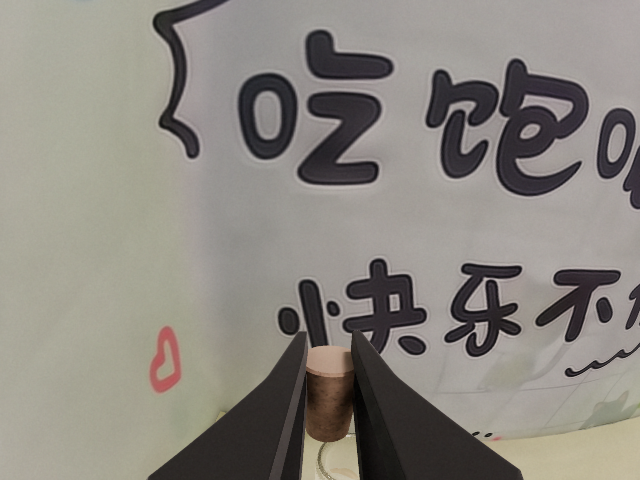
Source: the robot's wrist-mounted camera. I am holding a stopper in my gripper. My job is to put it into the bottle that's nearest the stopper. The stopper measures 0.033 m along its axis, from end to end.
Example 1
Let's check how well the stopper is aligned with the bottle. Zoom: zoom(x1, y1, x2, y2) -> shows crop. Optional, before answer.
zoom(200, 270, 410, 480)
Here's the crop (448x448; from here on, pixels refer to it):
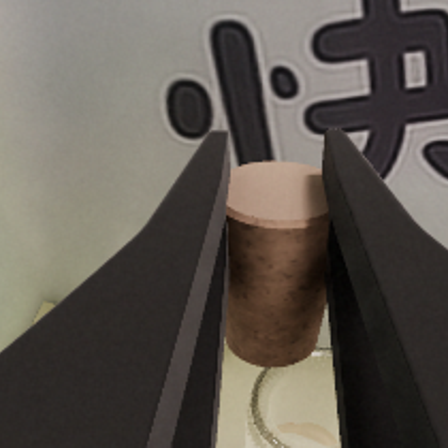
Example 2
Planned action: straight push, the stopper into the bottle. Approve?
Not yet. Tilt the stopper's top 4° right and 22° to the near side, pivoting on its lower end. Shift the stopper 11.4 mm right and 2.6 mm to the near side. Then slide it straight in.
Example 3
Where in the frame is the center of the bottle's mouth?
(319, 400)
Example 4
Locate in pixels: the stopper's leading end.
(271, 341)
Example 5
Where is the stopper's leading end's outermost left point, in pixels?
(226, 335)
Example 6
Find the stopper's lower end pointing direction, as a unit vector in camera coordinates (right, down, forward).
[-0.03, 0.99, 0.11]
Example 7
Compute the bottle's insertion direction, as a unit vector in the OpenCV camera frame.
[-0.03, 0.88, 0.48]
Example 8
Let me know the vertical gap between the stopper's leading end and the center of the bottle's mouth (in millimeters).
18.8 mm
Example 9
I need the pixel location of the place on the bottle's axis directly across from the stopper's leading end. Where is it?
(330, 363)
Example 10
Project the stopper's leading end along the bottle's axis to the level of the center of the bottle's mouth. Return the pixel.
(266, 379)
